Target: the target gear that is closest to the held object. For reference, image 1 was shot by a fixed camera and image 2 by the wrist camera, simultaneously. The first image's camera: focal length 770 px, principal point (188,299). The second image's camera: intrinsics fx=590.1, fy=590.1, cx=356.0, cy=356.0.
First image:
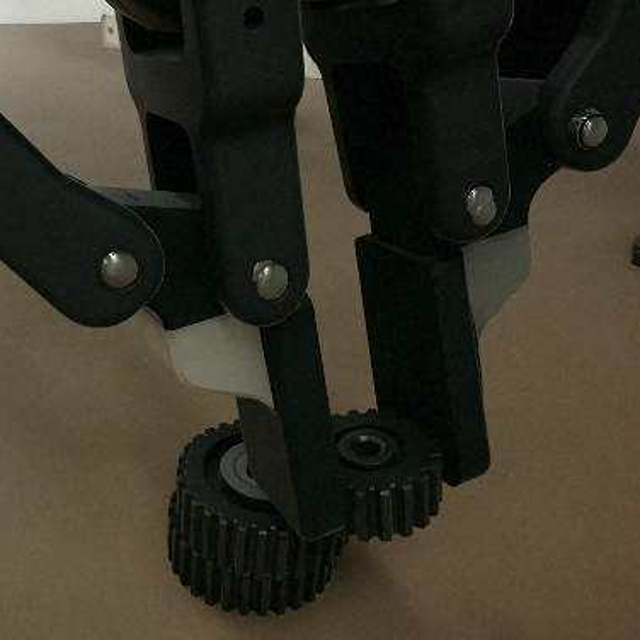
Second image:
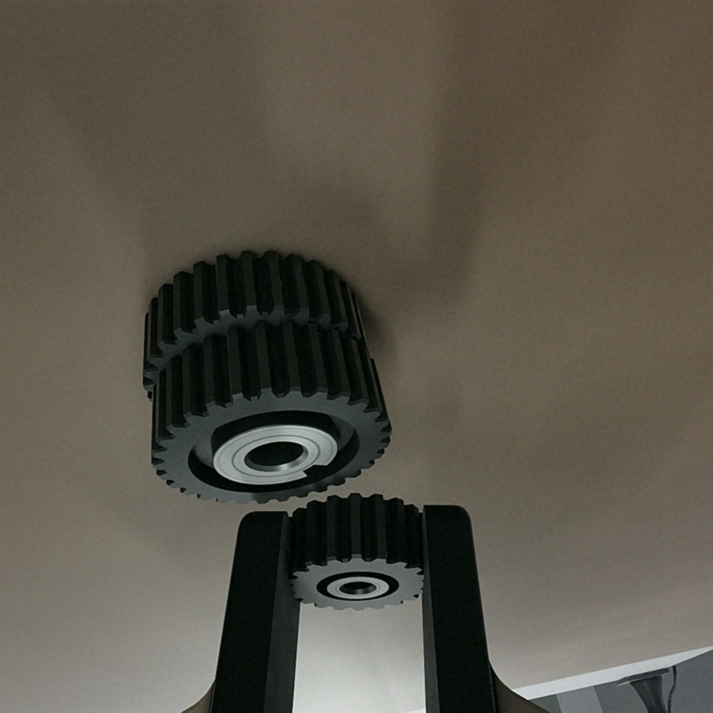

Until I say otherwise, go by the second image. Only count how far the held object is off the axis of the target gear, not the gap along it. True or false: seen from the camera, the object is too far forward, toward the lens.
False
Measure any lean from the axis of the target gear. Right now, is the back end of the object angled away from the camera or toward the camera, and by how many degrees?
Toward the camera, 5 degrees
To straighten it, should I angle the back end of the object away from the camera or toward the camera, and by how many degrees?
Away from the camera, 5 degrees
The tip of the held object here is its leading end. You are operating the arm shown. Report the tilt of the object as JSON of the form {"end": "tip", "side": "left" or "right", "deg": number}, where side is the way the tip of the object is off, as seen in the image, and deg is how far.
{"end": "tip", "side": "right", "deg": 9}
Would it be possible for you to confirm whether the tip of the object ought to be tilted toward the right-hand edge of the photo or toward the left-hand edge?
It ought to be tilted toward the left-hand edge.
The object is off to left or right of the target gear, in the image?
Right
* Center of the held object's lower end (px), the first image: (369,495)
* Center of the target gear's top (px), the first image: (266,467)
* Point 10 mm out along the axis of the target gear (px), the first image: (270,421)
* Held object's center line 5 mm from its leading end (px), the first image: (368,470)
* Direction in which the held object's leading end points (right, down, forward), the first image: [0.15, 0.90, 0.41]
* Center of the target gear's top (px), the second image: (276,456)
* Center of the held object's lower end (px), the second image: (356,525)
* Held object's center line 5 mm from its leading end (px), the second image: (357,556)
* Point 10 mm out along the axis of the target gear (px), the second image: (284,527)
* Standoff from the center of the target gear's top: 0.53 cm
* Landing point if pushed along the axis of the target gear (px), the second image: (350,494)
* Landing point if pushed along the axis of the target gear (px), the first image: (365,519)
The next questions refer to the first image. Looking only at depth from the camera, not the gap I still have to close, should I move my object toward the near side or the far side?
Toward the far side.
